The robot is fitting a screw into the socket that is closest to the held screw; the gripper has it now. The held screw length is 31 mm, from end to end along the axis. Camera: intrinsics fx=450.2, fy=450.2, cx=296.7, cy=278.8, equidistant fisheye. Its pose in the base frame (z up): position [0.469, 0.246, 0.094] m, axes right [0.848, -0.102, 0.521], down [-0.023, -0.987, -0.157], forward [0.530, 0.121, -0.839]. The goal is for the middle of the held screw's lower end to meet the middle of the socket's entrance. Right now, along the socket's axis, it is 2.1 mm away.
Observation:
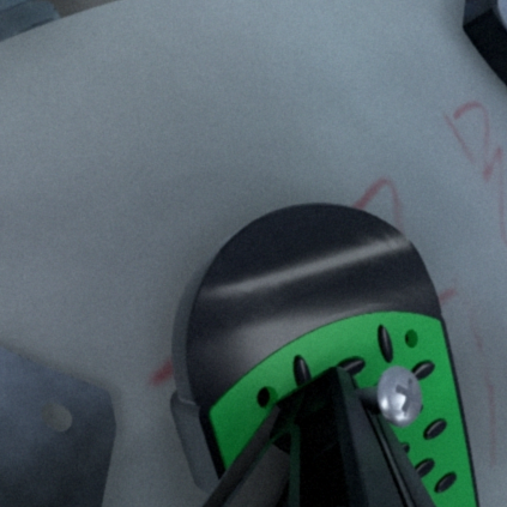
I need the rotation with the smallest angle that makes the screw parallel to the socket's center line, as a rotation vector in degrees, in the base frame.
[8, -5, 0]
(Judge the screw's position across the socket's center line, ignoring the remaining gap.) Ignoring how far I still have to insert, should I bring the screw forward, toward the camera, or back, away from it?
I should bring it forward.
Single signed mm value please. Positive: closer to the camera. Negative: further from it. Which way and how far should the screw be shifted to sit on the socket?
0.9
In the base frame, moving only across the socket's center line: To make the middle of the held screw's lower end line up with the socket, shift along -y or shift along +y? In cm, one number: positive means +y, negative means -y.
0.26
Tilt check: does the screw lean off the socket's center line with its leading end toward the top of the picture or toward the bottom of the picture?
Down
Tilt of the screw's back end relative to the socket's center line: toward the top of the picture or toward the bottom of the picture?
Up
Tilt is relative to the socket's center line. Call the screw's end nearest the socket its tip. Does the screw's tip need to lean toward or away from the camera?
It needs to lean away from the camera.
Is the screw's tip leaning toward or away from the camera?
It's leaning toward the camera.
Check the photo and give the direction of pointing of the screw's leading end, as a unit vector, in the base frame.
[-0.09, -0.14, -0.99]
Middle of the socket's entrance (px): x=267, y=398
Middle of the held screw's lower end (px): x=274, y=412
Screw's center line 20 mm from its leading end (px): x=350, y=403
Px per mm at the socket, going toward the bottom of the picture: 5.5
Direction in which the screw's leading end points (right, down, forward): [-0.57, 0.30, 0.76]
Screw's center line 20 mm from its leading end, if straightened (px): x=343, y=426
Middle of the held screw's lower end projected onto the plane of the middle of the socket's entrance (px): x=269, y=411
